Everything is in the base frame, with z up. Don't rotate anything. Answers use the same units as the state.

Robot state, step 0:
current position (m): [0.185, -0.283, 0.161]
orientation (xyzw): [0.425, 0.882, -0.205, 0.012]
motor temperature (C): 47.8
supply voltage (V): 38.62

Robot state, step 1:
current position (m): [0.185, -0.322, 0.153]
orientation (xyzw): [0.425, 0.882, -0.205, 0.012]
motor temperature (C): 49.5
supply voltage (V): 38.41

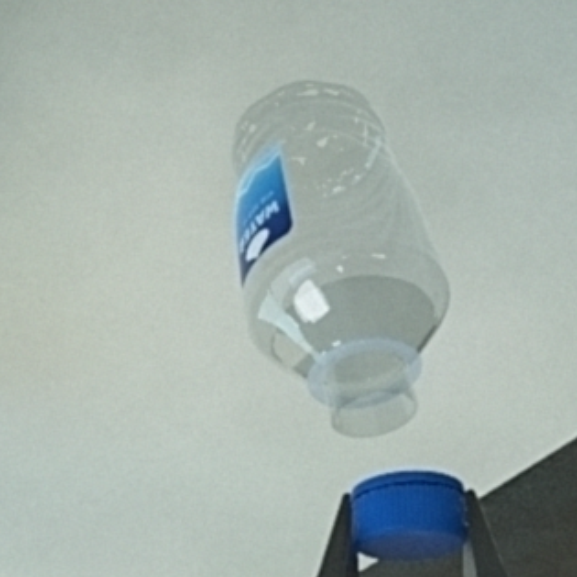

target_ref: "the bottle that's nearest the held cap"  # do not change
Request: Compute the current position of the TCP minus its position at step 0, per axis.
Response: [0.000, -0.039, -0.008]
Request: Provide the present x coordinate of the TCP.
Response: 0.185
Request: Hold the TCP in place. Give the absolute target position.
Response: [0.185, -0.322, 0.153]
